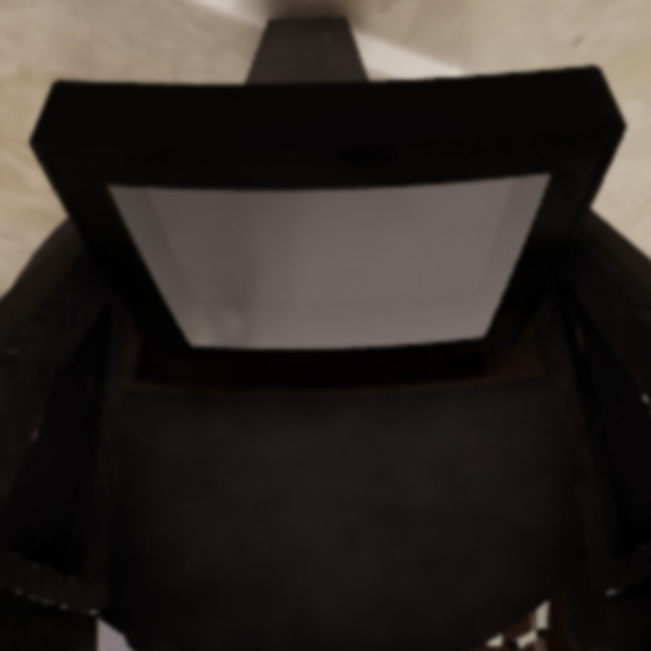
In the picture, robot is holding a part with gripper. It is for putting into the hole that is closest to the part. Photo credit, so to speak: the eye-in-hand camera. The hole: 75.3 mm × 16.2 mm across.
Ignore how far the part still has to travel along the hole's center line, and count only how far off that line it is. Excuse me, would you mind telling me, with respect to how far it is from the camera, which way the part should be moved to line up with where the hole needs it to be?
Nearer the camera
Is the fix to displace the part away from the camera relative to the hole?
No
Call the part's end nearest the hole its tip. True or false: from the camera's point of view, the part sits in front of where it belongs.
False
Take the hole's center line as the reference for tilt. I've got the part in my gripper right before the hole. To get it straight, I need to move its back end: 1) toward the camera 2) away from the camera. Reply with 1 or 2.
2
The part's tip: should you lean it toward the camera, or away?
toward
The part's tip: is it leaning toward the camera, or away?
away
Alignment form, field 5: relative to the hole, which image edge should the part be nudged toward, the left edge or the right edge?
Left edge
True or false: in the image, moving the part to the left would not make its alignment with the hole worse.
True
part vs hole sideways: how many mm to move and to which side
7 mm, left
